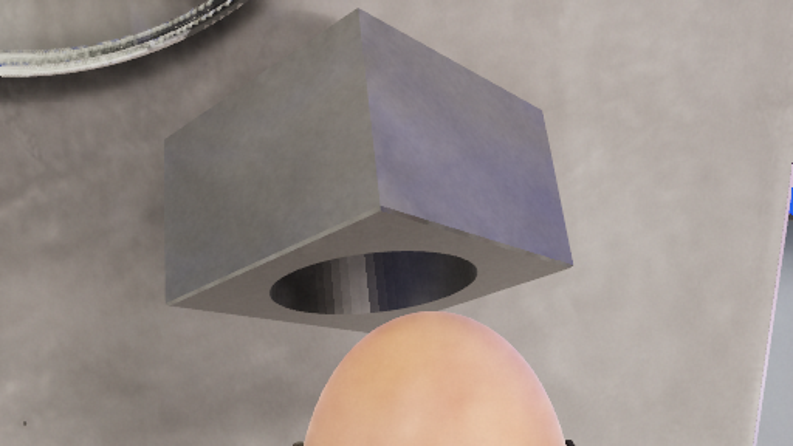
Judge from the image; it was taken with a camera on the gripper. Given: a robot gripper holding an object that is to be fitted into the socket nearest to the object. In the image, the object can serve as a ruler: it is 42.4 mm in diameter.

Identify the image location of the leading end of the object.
[432, 314]

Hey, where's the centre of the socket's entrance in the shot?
[374, 286]

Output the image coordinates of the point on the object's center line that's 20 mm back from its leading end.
[433, 437]

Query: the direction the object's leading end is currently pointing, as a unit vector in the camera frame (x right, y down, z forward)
[0.00, -0.93, 0.36]

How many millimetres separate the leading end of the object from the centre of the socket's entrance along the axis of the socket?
15.0 mm

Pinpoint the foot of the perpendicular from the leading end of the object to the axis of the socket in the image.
[381, 356]

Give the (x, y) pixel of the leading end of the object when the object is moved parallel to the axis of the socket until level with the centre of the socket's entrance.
[421, 231]

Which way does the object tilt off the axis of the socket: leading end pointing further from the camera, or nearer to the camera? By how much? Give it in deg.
0°

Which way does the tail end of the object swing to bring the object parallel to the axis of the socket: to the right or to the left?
right

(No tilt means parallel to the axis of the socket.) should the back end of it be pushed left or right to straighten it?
right

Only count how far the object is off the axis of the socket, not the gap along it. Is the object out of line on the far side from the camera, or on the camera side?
On the camera side, 30.6 mm.

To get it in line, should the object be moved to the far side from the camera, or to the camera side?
To the far side from the camera, 30.6 mm.
